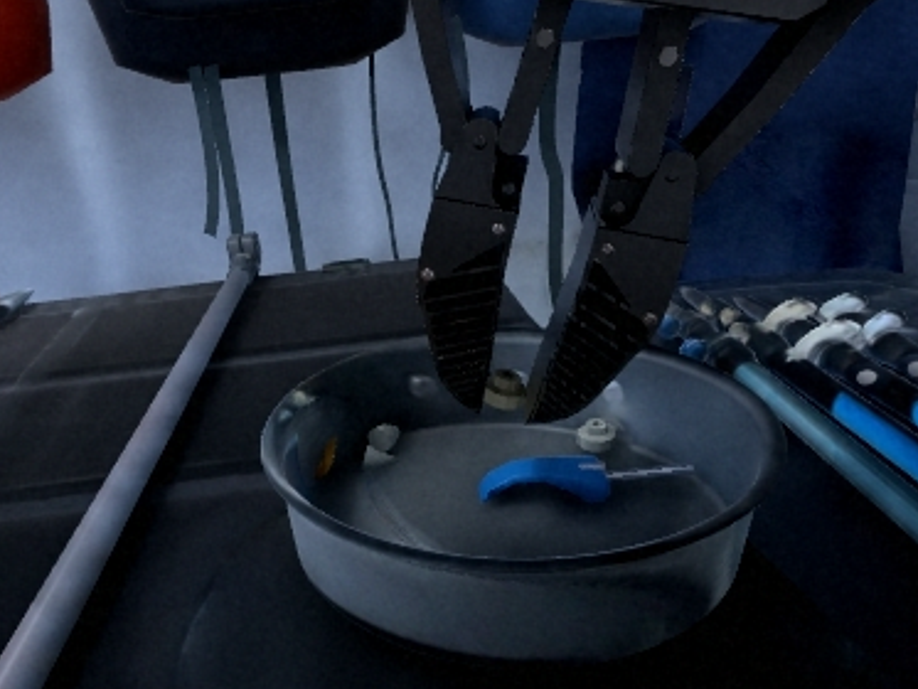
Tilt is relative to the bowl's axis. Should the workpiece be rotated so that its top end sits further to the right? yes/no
no
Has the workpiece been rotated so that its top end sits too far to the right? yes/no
yes
